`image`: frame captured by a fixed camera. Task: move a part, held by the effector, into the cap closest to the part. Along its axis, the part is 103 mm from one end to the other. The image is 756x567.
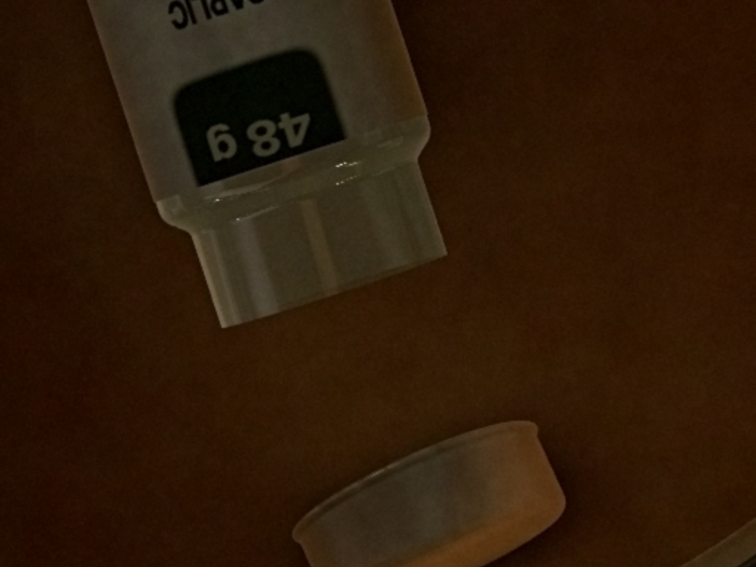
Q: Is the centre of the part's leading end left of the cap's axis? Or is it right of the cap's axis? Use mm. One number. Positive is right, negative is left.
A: 0.9
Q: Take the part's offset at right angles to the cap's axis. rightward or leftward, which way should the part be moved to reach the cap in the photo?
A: leftward
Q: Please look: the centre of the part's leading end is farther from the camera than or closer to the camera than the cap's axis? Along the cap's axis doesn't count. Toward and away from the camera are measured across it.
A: closer
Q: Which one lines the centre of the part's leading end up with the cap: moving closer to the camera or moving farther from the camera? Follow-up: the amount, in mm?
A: farther, 5.8 mm
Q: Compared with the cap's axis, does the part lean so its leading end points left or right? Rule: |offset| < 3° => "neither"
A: left
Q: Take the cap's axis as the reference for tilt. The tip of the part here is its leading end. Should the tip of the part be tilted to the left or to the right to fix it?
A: The tip should be tilted to the right.
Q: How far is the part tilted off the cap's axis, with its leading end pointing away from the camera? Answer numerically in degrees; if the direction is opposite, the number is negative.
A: 15
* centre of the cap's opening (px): (414, 480)
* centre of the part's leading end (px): (334, 290)
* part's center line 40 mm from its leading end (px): (251, 37)
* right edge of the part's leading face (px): (447, 253)
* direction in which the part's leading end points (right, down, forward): [0.31, 0.95, 0.08]
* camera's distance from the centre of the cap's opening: 52.6 cm
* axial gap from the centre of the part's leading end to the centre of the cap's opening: 30.6 mm
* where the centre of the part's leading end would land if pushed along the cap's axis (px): (417, 471)
